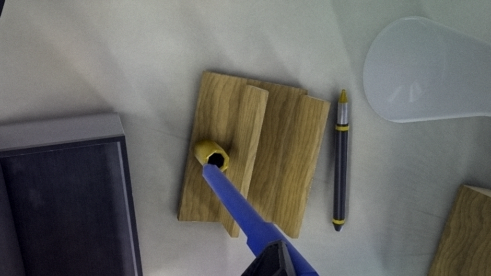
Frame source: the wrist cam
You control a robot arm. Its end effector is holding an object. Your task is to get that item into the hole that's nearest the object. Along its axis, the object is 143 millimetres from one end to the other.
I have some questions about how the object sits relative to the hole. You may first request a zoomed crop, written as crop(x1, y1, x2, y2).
crop(170, 120, 270, 220)
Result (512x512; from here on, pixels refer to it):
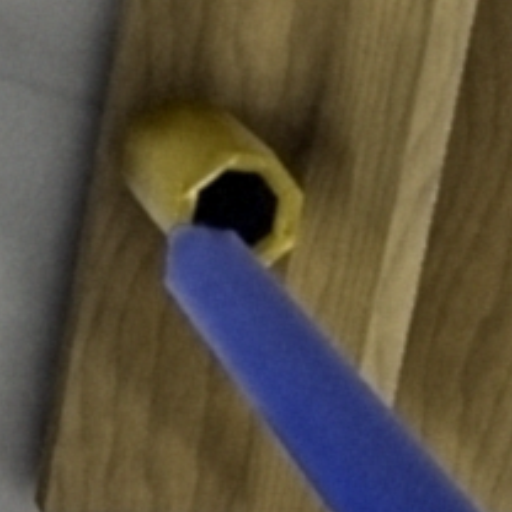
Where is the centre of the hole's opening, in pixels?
(237, 214)
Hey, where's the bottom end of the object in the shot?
(178, 231)
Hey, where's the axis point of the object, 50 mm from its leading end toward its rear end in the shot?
(297, 380)
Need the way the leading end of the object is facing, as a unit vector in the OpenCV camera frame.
[-0.33, -0.24, 0.91]
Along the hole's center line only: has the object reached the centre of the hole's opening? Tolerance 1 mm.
no
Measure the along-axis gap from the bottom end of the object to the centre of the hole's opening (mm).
9.2 mm
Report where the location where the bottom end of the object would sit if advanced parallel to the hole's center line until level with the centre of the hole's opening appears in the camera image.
(159, 209)
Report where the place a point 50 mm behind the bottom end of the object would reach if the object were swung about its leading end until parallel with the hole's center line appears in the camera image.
(305, 383)
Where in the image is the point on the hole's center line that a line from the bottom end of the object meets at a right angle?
(258, 236)
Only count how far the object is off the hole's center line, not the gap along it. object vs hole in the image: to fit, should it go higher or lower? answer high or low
low
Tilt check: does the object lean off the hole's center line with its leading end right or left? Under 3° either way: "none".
none
